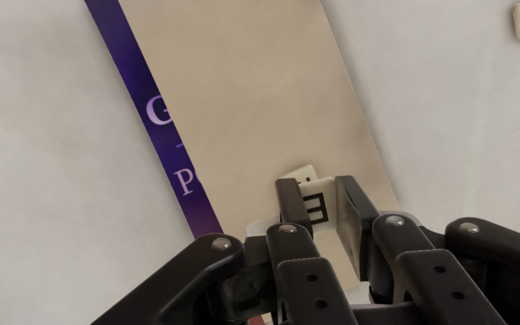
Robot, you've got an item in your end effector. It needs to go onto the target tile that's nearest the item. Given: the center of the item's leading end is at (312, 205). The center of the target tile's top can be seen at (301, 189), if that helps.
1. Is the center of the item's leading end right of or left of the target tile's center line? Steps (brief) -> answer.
Leading end at (312, 205), target tile at (301, 189)
Gap along the axis ≈ 58.7 mm
Pushed straight on, it lands at (292, 178)
Its miss has a component of 9.0 px left
Scale that way ≈ 1.98 px/mm
Offset = 9.0 / 1.98 = 4.5 mm
=> Left
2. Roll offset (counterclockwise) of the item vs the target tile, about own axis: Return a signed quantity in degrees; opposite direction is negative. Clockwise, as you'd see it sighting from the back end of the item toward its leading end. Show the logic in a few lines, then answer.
Across its leading end, its midline runs from (287, 212) to (337, 199)
Matched to the target tile, that would run from (289, 216) to (336, 195)
So it's rolled about 10° clockwise
=> -10
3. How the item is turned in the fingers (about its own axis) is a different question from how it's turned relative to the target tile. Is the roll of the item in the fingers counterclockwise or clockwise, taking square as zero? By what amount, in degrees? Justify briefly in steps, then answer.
Across its leading end, its midline runs from (287, 212) to (337, 199)
Square in the fingers, that would run from (287, 207) to (337, 204)
So it's rolled about 10° counterclockwise
=> 10 degrees counterclockwise
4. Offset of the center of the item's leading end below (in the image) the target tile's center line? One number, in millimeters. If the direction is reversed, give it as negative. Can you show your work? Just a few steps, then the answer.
Leading end at (312, 205), target tile at (301, 189)
Gap along the axis ≈ 58.7 mm
Pushed straight on, it lands at (292, 178)
Its miss has a component of 10.5 px up in the image
Scale that way ≈ 1.96 px/mm
Offset = 10.5 / 1.96 = 5.4 mm
=> -5.4
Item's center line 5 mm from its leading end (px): (315, 209)
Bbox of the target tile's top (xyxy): [276, 164, 326, 214]
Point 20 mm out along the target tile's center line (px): (308, 197)
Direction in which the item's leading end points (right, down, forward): [-0.06, -0.13, 0.99]
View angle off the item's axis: 16 degrees
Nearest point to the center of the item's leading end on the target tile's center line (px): (324, 219)
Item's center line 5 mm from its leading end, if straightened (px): (314, 209)
